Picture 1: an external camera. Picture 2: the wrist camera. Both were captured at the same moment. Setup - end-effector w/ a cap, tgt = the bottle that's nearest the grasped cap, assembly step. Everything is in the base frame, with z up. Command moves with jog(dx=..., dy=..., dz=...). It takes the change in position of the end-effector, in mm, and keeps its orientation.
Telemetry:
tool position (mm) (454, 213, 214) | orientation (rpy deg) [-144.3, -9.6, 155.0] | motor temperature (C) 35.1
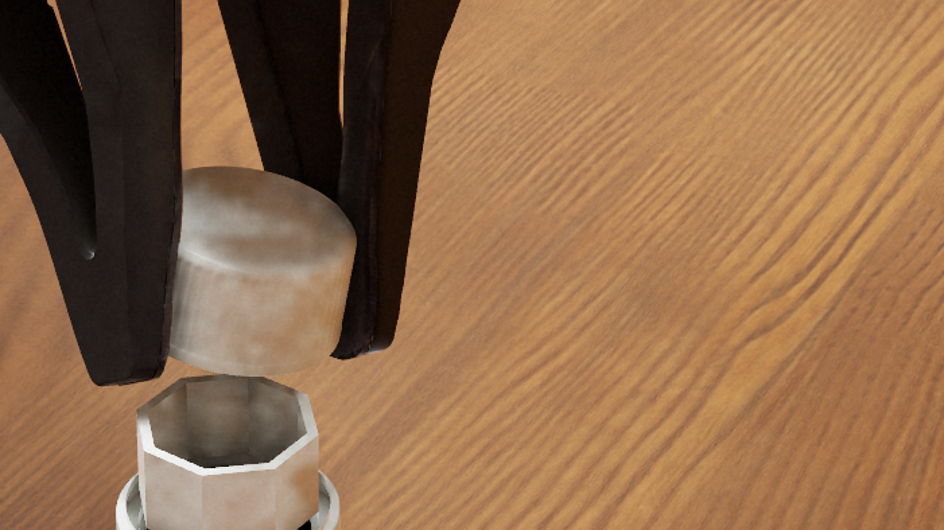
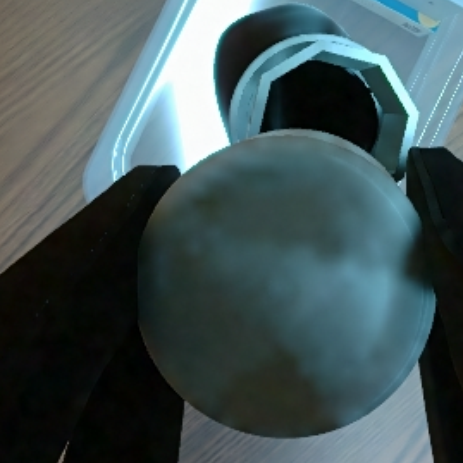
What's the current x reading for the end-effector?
454

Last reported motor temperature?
35.1 C
